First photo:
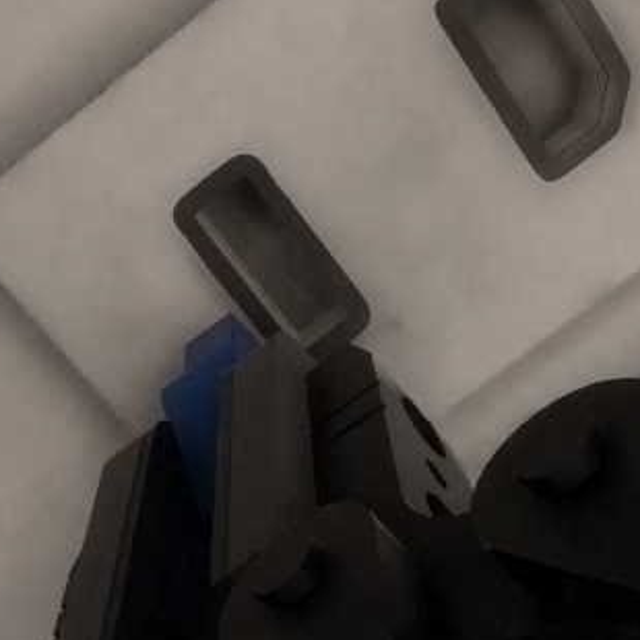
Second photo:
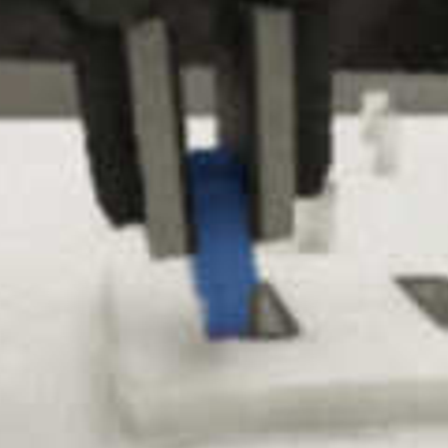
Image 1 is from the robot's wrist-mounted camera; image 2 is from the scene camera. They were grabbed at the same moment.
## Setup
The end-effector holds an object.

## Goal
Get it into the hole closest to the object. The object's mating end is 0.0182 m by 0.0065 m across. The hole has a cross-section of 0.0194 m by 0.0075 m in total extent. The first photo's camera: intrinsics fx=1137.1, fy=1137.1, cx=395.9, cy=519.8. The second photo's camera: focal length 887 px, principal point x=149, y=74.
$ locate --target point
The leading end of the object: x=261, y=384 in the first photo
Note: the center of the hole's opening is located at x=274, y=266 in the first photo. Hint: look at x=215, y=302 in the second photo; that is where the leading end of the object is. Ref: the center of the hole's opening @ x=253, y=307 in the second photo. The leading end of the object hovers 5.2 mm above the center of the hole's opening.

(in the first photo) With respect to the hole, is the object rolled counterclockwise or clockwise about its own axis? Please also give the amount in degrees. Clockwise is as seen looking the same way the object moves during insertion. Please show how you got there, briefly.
Across its leading end, its midline runs from x=239, y=401 to x=283, y=368
Matched to the hole, that would run from x=238, y=400 to x=284, y=369
So it's rolled about 1° counterclockwise
So: counterclockwise, 1°

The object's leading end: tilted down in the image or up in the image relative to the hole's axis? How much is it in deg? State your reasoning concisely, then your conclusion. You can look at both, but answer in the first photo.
Leading end at x=261, y=384
10 mm back along its center line: x=265, y=432
If it were straight, that would be at x=260, y=409
The difference has a component of 23.9 px down in the image
At about 9.28 px/mm, that's 23.9 / 9.28 = 2.6 mm
Its back end leans asin(2.6 / 10) = 15° that way, so its leading end points up in the image
So: up, 15°

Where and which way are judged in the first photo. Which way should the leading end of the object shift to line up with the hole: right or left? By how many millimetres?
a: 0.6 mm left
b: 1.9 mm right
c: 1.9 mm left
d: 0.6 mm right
b

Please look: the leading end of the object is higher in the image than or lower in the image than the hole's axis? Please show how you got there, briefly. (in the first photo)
Leading end at x=261, y=384, hole at x=274, y=266
Gap along the axis ≈ 5.2 mm
Pushed straight in, it lands at x=261, y=373
Its miss has a component of 106.2 px down in the image
Scale that way ≈ 8.75 px/mm
Offset = 106.2 / 8.75 = 12.1 mm
So: lower
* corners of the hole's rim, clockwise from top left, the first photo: x=191, y=216, x=245, y=173, x=352, y=315, x=300, y=354
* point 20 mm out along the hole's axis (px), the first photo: x=275, y=300
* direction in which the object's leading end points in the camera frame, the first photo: [-0.14, -0.59, 0.79]
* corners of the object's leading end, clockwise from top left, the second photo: x=186, y=273, x=222, y=267, x=248, y=336, x=208, y=342
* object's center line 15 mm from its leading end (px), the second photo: x=211, y=226
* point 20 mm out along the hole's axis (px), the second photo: x=258, y=199
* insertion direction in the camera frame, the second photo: [-0.02, 0.98, 0.18]
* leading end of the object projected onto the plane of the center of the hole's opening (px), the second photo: x=214, y=332

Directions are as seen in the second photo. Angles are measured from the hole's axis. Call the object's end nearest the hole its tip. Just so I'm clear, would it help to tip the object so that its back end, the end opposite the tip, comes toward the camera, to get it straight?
No

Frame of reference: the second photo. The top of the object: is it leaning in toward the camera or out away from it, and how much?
In toward the camera, 15 degrees
